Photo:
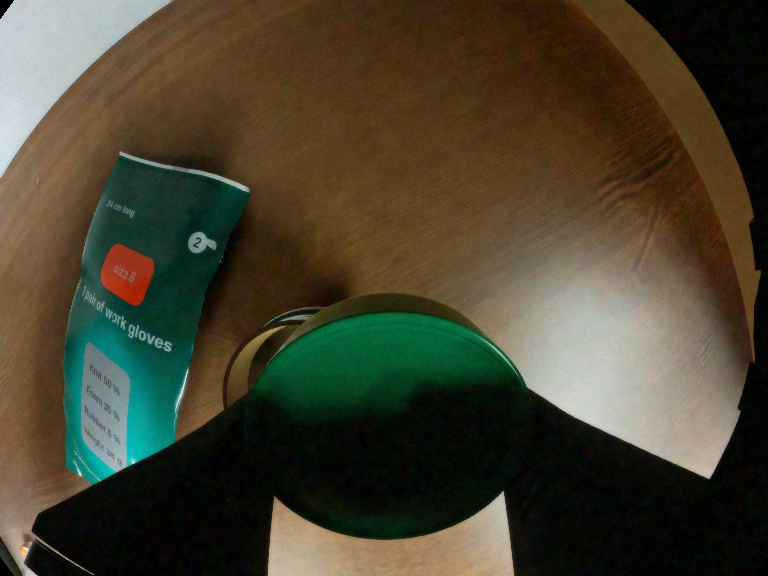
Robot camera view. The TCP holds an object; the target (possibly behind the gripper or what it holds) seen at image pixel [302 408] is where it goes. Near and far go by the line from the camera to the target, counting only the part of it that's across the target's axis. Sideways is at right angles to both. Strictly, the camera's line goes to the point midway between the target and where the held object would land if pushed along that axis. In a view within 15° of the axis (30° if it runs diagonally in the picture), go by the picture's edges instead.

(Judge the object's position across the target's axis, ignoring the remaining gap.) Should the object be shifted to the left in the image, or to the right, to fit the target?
It should be shifted to the left.

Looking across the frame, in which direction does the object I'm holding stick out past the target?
To the right.

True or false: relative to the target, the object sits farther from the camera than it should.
False

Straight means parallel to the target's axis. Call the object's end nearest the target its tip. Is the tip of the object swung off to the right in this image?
No.

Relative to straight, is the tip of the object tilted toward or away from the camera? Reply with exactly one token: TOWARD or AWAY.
TOWARD

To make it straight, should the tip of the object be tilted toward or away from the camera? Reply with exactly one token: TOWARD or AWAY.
AWAY
